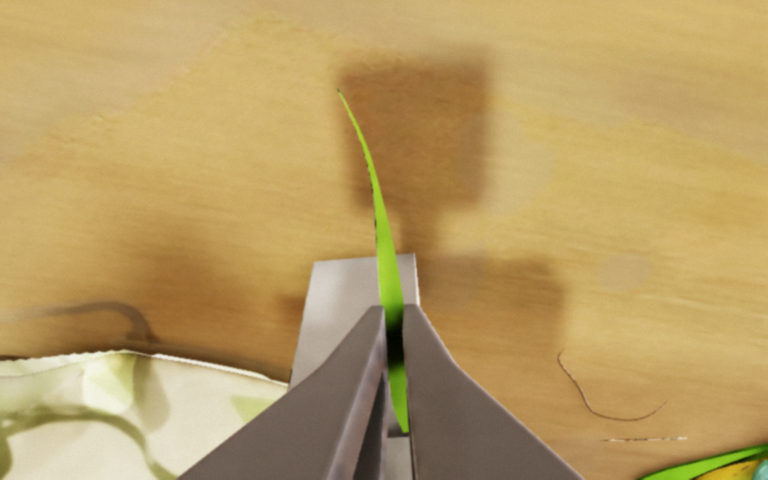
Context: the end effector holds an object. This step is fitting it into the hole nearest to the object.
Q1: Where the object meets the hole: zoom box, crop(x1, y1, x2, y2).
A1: crop(340, 310, 490, 460)
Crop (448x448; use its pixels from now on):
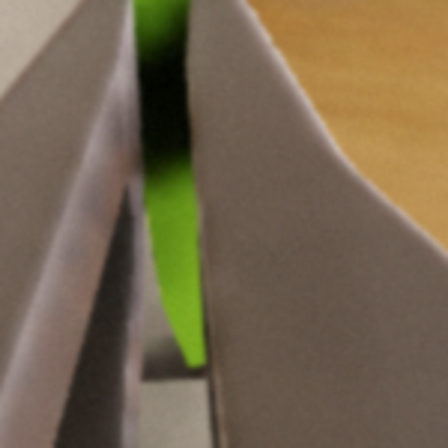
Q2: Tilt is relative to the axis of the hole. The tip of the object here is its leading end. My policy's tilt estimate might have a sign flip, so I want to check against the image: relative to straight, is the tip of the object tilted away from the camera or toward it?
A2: The tip is tilted toward the camera.
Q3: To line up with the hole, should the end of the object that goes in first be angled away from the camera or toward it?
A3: away
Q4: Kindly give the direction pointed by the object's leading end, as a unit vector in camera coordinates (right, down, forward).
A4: [0.12, 0.90, 0.42]
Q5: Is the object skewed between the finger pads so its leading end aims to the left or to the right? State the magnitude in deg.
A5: Right, 4 deg
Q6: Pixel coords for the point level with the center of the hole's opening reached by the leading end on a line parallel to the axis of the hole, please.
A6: (202, 374)
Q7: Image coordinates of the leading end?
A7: (199, 356)
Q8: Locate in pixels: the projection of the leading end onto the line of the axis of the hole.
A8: (164, 340)
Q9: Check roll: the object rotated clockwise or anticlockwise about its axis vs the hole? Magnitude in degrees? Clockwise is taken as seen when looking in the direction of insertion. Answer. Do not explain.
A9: Anticlockwise, 11 deg
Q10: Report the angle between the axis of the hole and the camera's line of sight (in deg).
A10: 35 deg
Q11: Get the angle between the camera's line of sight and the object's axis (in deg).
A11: 45 deg
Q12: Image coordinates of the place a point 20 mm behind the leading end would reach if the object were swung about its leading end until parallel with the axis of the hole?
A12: (174, 196)
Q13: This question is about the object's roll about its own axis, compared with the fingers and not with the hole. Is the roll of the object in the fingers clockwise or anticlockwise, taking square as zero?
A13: Anticlockwise
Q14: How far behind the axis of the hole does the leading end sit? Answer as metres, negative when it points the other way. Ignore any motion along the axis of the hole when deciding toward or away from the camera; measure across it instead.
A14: -0.0021
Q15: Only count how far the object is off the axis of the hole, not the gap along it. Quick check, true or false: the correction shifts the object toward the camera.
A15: False
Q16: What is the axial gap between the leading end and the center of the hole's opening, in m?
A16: 0.0025 m
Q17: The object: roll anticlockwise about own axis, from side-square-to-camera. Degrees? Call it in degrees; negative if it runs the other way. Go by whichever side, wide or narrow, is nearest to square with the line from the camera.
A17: 5
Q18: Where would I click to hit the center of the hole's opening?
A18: (167, 358)
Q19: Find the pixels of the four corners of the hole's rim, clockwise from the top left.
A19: (123, 338), (212, 333), (213, 378), (122, 383)
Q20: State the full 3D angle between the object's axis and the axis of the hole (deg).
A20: 11 deg
